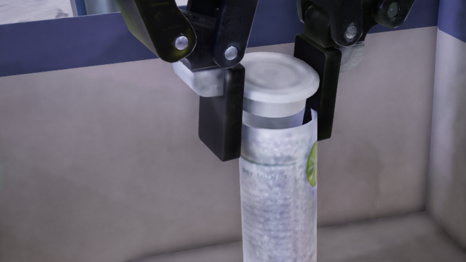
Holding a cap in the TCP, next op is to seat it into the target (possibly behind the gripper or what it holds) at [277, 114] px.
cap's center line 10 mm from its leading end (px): [271, 74]
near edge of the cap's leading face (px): [268, 117]
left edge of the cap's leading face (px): [231, 95]
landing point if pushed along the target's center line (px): [269, 113]
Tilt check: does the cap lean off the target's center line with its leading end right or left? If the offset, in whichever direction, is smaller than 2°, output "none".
left
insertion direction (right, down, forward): [0.04, 0.92, 0.39]
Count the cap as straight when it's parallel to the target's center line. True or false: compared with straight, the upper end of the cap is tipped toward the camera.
True
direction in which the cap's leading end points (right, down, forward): [-0.07, 0.85, 0.52]
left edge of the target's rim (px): [239, 115]
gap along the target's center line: 0.6 cm
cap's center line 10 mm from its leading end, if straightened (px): [268, 73]
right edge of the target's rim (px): [314, 113]
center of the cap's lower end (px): [268, 98]
